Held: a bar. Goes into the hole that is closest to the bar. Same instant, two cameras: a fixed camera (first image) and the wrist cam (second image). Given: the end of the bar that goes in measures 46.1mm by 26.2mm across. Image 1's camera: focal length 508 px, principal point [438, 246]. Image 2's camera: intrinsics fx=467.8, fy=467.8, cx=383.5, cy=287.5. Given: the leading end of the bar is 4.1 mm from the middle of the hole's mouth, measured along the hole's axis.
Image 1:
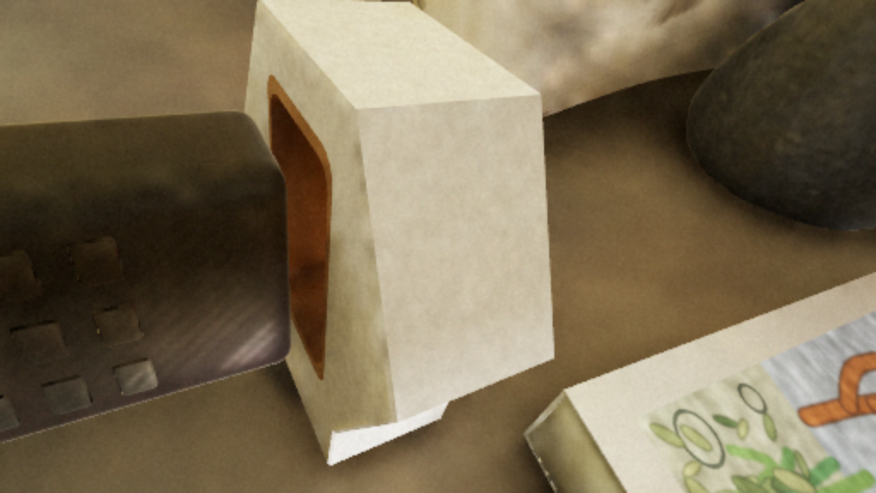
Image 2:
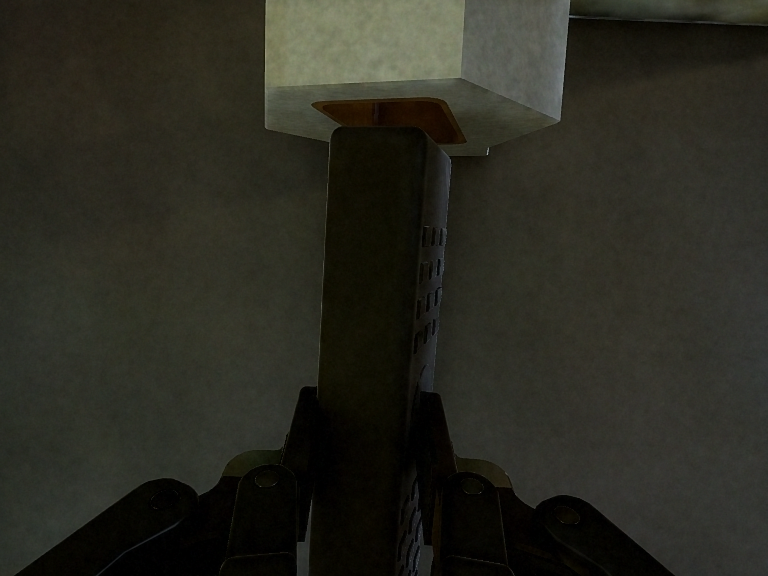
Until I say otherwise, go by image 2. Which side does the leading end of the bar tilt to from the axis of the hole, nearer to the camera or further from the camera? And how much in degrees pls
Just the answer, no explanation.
1° nearer
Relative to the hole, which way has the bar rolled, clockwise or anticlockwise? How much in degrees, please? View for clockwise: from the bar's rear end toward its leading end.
1° anticlockwise
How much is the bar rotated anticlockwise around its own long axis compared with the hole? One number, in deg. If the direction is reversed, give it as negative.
1
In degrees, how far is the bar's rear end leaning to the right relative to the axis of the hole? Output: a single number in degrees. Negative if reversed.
-1
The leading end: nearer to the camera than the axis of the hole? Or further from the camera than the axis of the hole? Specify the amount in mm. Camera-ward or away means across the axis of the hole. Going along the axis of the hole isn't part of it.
0.3 mm nearer
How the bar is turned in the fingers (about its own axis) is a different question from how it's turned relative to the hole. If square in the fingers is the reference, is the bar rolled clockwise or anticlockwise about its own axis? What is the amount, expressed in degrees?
19° anticlockwise
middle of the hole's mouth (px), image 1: [296, 238]
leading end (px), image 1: [275, 241]
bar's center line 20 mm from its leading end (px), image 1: [161, 261]
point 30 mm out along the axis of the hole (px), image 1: [124, 273]
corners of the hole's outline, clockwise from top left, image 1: [269, 84], [328, 170], [320, 375], [277, 279]
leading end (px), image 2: [398, 140]
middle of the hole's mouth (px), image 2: [399, 126]
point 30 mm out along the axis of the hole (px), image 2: [395, 228]
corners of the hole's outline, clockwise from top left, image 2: [315, 104], [437, 100], [462, 142], [374, 143]
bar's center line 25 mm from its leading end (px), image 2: [392, 225]
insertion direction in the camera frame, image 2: [0.04, -0.99, -0.12]
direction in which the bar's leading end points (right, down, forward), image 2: [0.07, -0.99, -0.13]
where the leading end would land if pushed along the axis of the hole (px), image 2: [398, 126]
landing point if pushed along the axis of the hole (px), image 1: [296, 237]
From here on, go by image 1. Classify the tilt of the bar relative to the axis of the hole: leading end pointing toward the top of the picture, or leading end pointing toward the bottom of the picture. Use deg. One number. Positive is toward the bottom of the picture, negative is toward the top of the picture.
1
